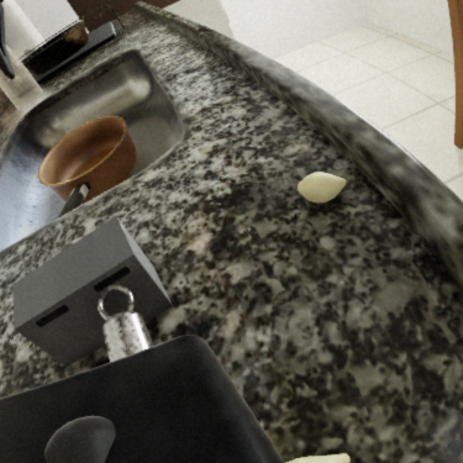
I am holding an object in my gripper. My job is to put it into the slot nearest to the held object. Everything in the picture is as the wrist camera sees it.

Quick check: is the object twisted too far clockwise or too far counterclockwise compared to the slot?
clockwise
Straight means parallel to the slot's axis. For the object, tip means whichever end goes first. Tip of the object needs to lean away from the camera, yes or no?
Yes
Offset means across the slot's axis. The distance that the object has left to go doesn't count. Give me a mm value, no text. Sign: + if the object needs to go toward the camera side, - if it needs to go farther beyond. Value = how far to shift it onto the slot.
2
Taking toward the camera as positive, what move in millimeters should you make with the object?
2 mm
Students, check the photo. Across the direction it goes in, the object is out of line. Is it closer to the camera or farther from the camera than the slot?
Farther
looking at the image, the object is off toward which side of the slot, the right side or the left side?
the left side
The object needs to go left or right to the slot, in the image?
Right
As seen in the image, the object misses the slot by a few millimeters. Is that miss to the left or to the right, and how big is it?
To the left, 2 mm
